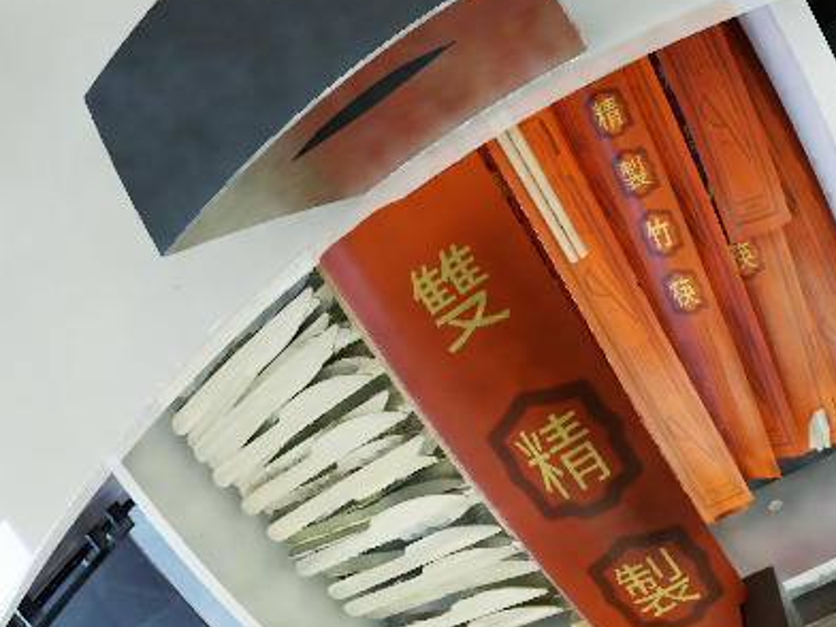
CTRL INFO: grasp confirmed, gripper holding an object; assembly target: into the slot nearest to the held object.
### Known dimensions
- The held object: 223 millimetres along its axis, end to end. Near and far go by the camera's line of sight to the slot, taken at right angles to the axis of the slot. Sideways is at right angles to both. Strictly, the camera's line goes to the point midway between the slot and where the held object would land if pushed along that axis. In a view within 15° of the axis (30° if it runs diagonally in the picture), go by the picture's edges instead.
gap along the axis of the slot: 15.0 mm
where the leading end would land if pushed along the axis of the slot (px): (335, 112)
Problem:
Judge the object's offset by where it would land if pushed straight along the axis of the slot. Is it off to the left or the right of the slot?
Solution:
left
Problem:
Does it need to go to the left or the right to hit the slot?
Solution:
right
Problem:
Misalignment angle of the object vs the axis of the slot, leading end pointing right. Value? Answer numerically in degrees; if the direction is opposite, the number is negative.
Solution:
0
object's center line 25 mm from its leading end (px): (484, 354)
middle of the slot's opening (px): (367, 100)
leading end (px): (387, 201)
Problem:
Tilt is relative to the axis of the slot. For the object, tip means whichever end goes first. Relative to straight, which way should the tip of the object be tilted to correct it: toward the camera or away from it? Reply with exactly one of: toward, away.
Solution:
toward
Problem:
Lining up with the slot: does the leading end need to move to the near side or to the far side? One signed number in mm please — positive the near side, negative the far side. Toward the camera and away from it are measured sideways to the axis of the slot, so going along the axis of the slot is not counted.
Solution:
-3.3
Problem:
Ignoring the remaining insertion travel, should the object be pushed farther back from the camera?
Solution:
Yes.
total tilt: 3 deg
